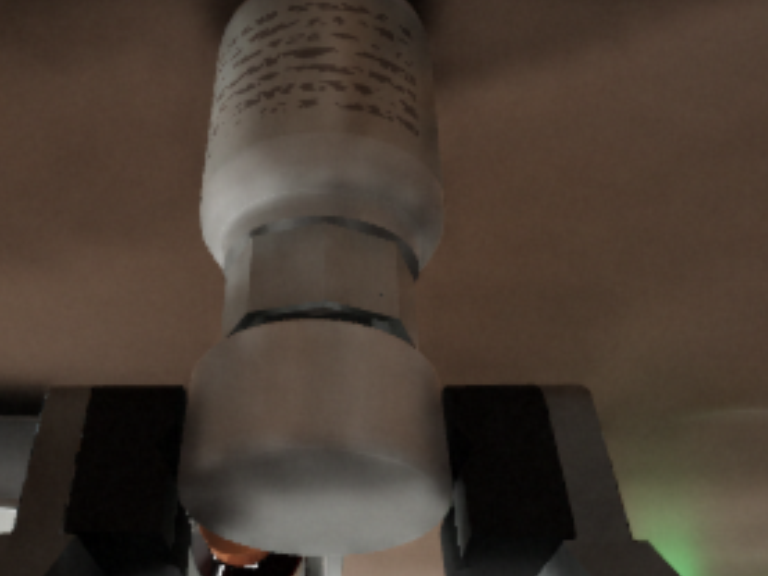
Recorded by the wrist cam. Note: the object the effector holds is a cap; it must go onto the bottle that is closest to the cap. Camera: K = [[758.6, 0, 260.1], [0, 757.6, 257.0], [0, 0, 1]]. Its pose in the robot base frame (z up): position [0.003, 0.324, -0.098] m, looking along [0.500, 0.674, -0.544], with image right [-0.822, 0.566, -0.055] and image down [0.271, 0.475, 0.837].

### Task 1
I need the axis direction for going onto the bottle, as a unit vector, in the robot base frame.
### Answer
[0.00, 0.00, -1.00]
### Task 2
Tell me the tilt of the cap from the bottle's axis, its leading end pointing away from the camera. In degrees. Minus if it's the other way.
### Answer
9
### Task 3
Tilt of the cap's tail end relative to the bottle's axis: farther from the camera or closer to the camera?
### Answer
closer
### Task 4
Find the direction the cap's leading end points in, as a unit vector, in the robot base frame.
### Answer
[0.09, 0.13, -0.99]
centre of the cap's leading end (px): (313, 392)
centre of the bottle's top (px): (318, 349)
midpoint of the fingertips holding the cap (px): (312, 398)
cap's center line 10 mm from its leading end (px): (313, 470)
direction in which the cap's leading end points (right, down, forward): [0.05, -0.74, 0.67]
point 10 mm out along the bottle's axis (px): (317, 427)
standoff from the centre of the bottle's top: 5.6 mm
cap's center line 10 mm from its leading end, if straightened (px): (312, 475)
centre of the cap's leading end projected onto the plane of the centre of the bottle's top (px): (314, 350)
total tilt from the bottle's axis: 9 deg
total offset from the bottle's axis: 0.6 mm
